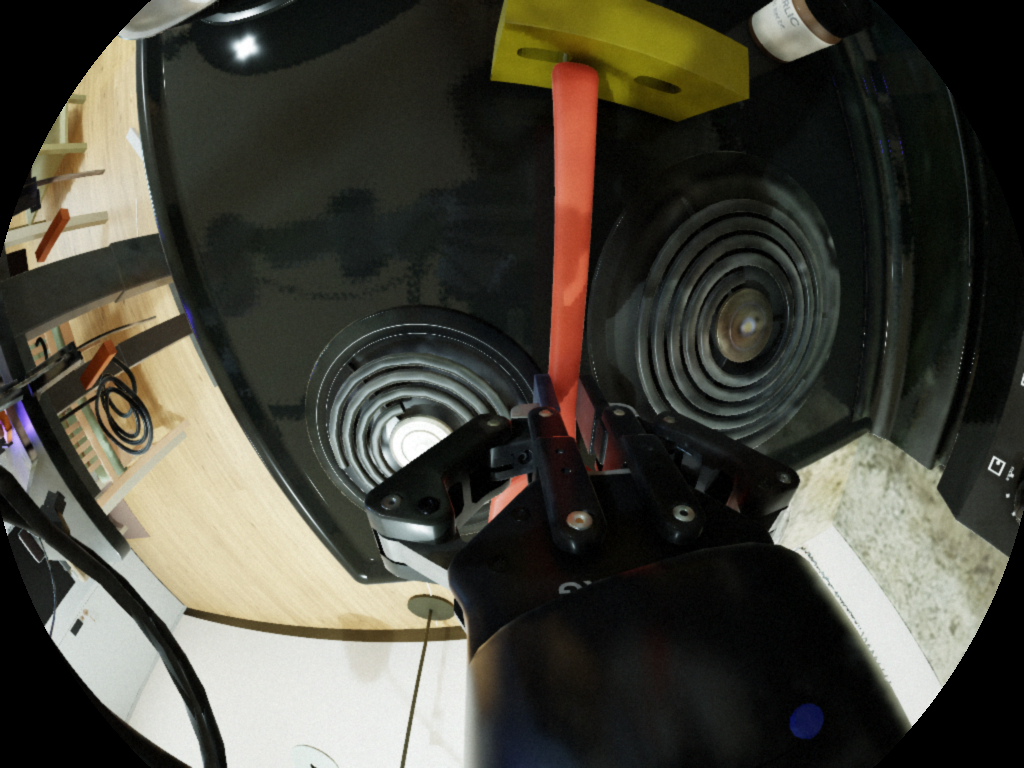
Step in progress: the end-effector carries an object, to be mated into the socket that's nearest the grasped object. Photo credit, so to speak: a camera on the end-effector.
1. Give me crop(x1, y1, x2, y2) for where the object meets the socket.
crop(430, 0, 630, 200)
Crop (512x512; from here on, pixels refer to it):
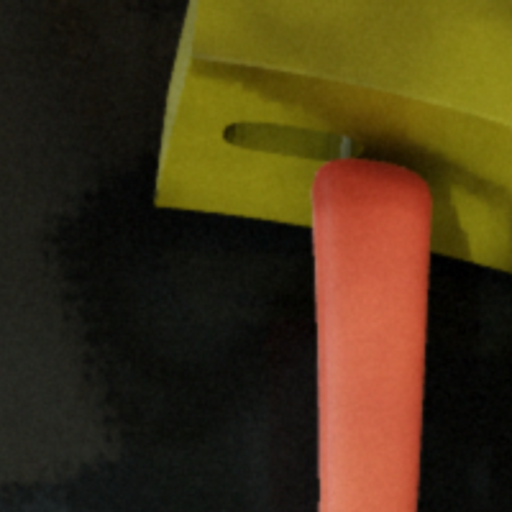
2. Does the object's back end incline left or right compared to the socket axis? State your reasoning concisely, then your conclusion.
Leading end at x=371, y=165
50 mm back along its center line: x=369, y=428
If it were straight, that would be at x=348, y=426
The difference has a component of 21.8 px right
At about 6.17 px/mm, that's 21.8 / 6.17 = 3.5 mm
Its back end leans asin(3.5 / 50) = 4° that way, so its leading end points left
Final answer: Right
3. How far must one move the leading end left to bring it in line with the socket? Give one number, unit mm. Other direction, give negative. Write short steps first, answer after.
Leading end at x=371, y=165, socket at x=292, y=141
Gap along the axis ≈ 3.8 mm
Pushed straight in, it lands at x=373, y=148
Its miss has a component of 80.7 px right
Scale that way ≈ 6.0 px/mm
Offset = 80.7 / 6.0 = 13.4 mm
Final answer: 13.4
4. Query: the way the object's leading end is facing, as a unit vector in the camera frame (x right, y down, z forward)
[0.02, -0.91, -0.40]
